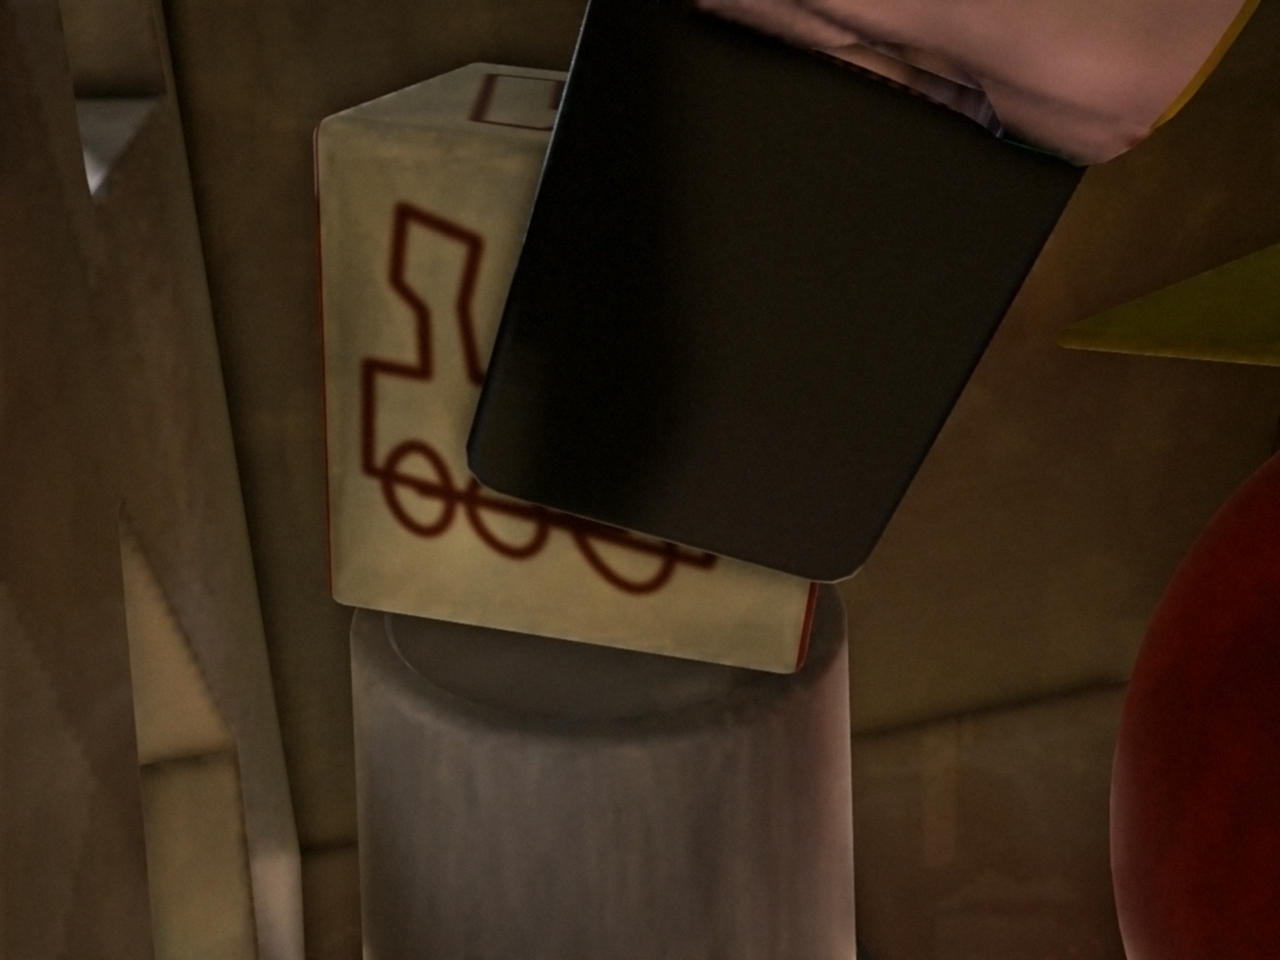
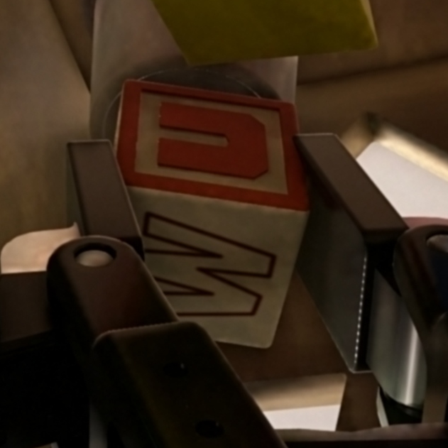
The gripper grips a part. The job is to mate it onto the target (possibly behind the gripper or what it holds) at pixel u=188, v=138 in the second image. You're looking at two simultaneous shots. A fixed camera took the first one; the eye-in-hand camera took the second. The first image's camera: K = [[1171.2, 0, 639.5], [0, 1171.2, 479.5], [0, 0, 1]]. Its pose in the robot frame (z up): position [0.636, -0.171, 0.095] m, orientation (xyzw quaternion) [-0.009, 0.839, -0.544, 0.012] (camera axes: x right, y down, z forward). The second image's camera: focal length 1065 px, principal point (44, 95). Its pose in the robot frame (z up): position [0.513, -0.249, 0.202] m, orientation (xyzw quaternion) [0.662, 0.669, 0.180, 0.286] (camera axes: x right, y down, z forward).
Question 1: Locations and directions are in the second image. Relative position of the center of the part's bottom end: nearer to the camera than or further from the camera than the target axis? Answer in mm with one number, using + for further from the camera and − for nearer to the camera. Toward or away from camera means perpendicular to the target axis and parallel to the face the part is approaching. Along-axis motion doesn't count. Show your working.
The second image: leading end at (195, 157), target at (188, 138)
The first image: leading end at (601, 534), target at (599, 592)
Let g be the gap along the axis, d the offset away from the second image's camera, and s the offset to the right in the second image
s ≈ 1.5 mm
In the second image it looks 3.4 mm out along the axis: 0.65 g + 0.76 d = 3.4
In the first image it looks 0.2 mm across the axis (right is positive): -1.0 d - 0.07 s = 0.2
Solving: g = 5.6 mm, d = -0.3 mm
Answer: -0.3

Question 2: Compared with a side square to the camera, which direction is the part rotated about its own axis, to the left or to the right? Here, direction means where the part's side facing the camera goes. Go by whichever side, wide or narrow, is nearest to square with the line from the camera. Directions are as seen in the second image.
right

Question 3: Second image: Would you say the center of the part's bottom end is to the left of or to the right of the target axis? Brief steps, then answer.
Leading end at (195, 157), target at (188, 138)
Gap along the axis ≈ 5.7 mm
Pushed straight on, it lands at (197, 137)
Its miss has a component of 8.3 px to the right
Scale that way ≈ 5.47 px/mm
Offset = 8.3 / 5.47 = 1.5 mm
Answer: right

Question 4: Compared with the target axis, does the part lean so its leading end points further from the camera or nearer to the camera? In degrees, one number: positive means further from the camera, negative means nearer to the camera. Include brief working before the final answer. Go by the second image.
Leading end at (195, 157)
20 mm back along its center line: (195, 229)
If it were straight, that would be at (191, 238)
The difference has a component of 8.5 px nearer to the camera
At about 4.26 px/mm, that's 8.5 / 4.26 = 2.0 mm
Its rear end leans asin(2.0 / 20) = 6° that way, so its leading end points further from the camera
Answer: +6

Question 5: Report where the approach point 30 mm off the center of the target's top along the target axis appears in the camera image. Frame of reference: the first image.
(588, 193)

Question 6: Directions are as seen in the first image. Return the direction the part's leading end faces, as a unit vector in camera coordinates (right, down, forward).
[-0.09, 0.90, 0.44]

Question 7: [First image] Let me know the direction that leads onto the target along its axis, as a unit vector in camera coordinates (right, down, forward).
[0.01, 0.91, 0.41]

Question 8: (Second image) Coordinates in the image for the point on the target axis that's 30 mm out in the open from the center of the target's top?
(181, 258)

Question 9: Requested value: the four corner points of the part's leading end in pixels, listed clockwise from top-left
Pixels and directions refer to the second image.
(124, 75), (297, 99), (262, 233), (103, 210)

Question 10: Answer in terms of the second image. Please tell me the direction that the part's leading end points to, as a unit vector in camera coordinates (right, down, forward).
[0.12, -0.54, 0.83]

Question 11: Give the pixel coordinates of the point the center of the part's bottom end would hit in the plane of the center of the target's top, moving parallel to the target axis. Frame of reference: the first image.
(603, 602)

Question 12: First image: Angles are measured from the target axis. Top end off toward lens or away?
toward

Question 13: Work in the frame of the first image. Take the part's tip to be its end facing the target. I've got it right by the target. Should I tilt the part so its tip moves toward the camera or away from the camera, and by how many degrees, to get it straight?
Tip toward the camera, 2°

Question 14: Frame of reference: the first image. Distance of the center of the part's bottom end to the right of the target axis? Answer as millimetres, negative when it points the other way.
+0.2

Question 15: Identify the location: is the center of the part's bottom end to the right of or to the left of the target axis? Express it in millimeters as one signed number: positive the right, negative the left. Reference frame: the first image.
+0.2
